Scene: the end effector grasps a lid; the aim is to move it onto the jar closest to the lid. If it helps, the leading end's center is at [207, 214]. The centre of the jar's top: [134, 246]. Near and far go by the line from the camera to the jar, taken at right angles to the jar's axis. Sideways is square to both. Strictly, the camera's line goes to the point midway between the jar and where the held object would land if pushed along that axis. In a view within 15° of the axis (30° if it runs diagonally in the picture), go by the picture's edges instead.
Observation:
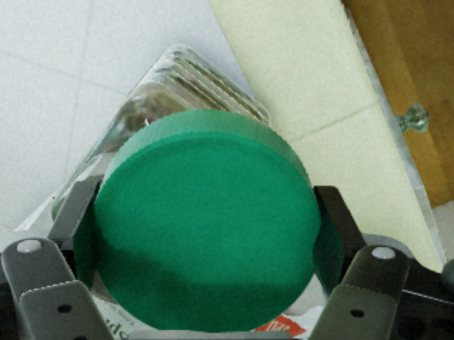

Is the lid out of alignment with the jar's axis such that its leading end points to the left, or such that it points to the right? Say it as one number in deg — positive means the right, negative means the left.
-6
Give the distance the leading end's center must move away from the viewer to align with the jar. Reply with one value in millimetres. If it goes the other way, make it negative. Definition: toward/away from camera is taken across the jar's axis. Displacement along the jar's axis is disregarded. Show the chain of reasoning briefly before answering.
Leading end at [207, 214], jar at [134, 246]
Gap along the axis ≈ 9.7 mm
Pushed straight on, it lands at [211, 198]
Its miss has a component of 71.7 px toward the viewer
Scale that way ≈ 2.43 px/mm
Offset = 71.7 / 2.43 = 29.5 mm
Answer: +29.5
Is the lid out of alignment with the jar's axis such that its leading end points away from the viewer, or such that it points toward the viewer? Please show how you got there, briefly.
If it were straight, the lid would be seen about 32° from end-on
It's seen about 25° from end-on
Its rear end leans 32 - 25 = 7° toward the viewer, so its leading end points away from the viewer
Answer: away
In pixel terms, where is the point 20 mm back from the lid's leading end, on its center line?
[207, 244]
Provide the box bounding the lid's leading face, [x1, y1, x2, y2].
[99, 108, 313, 302]
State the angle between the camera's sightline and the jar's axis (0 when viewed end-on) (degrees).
38°
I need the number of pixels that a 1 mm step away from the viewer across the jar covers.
2.3
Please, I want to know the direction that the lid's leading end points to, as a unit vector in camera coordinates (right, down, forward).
[-0.04, -0.46, 0.89]
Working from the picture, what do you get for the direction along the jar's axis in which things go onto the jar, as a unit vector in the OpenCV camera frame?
[0.11, -0.54, 0.84]
